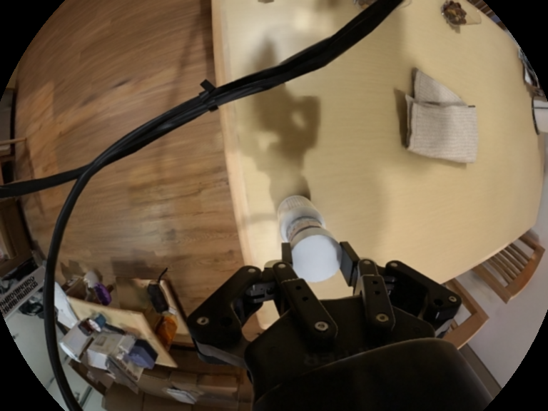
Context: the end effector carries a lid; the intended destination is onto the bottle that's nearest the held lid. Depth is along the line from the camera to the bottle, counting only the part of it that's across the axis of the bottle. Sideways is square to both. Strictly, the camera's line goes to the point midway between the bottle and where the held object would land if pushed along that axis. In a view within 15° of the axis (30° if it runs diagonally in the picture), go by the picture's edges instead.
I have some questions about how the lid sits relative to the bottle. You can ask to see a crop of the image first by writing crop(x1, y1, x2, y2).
crop(270, 210, 370, 310)
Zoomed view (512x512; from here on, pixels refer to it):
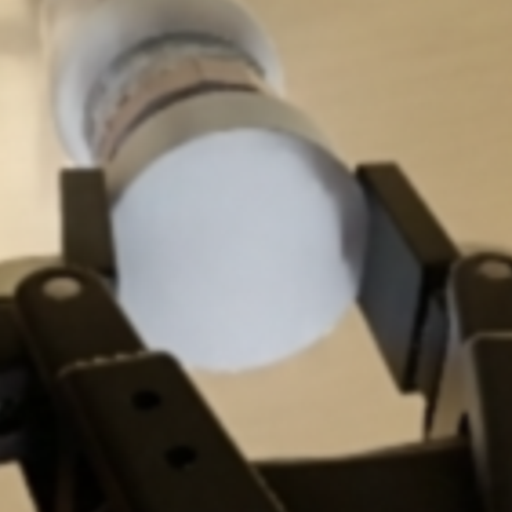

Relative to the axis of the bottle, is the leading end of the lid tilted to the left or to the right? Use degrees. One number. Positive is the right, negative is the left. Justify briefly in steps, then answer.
Leading end at (225, 212)
10 mm back along its center line: (233, 238)
If it were straight, that would be at (238, 241)
The difference has a component of 3.2 px to the left
At about 6.15 px/mm, that's 3.2 / 6.15 = 0.5 mm
Its tail end leans asin(0.5 / 10) = 3° that way, so its leading end points to the right
Answer: 3

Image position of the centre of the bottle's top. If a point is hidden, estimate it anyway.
(207, 176)

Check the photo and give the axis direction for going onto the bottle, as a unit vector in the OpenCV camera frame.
[-0.04, -0.27, 0.96]

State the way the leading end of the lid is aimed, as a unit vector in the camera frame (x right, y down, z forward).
[0.05, -0.22, 0.98]

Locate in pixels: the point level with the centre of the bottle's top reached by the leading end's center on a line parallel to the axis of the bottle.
(208, 176)
